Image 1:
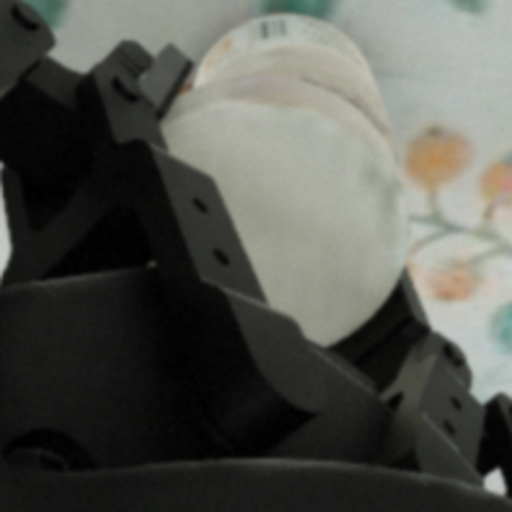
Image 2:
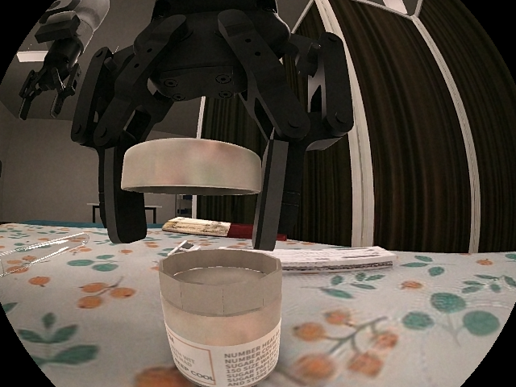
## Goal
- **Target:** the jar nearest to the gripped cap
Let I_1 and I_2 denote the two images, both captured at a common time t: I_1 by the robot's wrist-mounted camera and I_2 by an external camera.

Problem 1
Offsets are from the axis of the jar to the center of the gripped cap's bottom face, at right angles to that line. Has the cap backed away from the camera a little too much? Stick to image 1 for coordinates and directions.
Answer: No
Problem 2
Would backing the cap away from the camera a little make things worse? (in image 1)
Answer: No
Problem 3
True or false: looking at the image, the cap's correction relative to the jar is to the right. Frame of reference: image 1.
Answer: True
